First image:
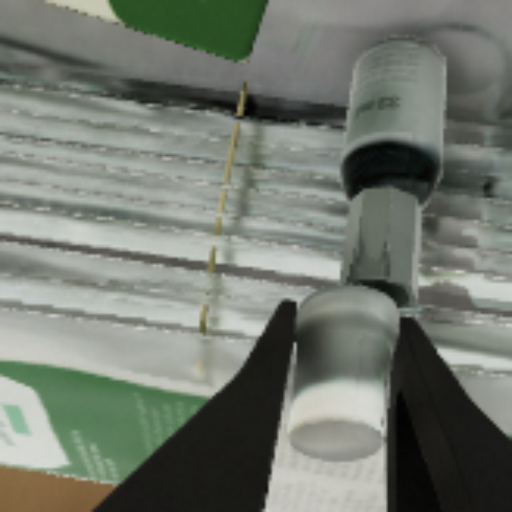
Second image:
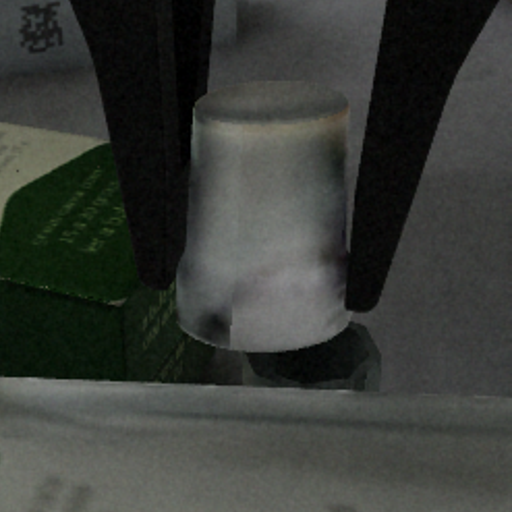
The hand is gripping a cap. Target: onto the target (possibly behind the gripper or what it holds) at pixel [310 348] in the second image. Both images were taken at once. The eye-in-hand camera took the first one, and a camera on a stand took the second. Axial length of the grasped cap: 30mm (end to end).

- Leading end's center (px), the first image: (347, 312)
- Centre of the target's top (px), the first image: (377, 295)
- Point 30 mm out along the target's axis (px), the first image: (366, 433)
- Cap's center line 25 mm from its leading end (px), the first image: (337, 419)
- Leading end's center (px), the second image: (262, 318)
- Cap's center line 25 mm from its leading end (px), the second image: (269, 136)
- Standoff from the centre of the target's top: 4.8 mm
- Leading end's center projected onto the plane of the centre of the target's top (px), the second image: (261, 347)
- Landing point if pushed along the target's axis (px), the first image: (350, 292)

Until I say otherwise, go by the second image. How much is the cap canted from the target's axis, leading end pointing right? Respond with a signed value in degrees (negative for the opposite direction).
-1

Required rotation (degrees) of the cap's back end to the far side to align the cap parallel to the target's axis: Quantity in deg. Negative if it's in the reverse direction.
-10

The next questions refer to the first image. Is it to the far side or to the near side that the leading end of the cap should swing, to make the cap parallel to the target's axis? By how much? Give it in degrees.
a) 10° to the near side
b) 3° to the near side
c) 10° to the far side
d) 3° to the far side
a

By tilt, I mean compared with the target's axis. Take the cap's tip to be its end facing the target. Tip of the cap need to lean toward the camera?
Yes
